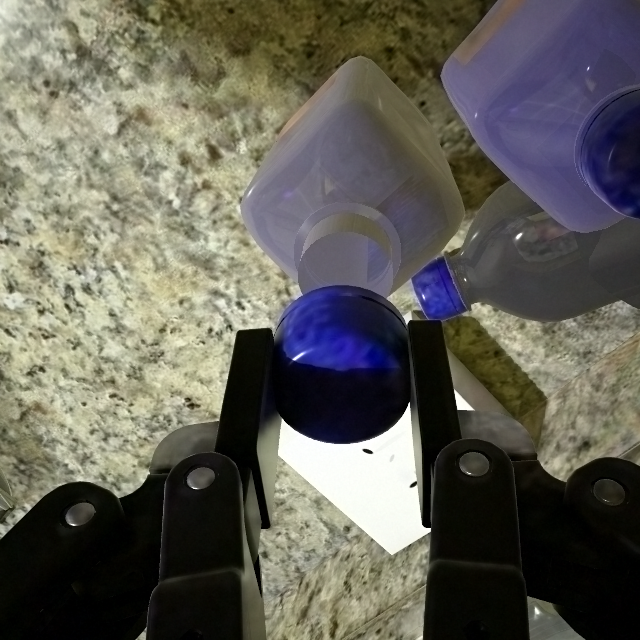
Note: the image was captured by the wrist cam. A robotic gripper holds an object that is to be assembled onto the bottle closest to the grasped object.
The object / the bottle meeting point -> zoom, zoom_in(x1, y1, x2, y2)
zoom_in(240, 170, 520, 450)
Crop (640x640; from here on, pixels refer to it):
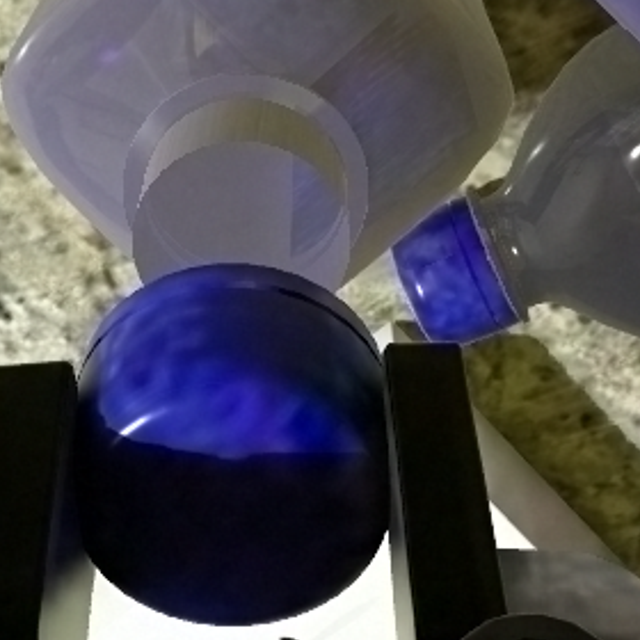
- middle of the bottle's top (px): x=240, y=245
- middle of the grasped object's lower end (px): x=232, y=394
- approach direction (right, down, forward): [0.06, -0.45, 0.89]
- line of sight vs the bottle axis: 23.6°
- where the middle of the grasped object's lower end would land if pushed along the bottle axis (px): x=242, y=251
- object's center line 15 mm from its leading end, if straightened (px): x=227, y=474
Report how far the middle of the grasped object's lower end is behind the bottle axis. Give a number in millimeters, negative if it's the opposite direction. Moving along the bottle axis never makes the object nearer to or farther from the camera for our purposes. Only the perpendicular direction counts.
0.8
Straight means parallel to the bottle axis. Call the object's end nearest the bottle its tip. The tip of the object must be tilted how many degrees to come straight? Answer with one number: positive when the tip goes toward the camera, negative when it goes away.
-6.9°
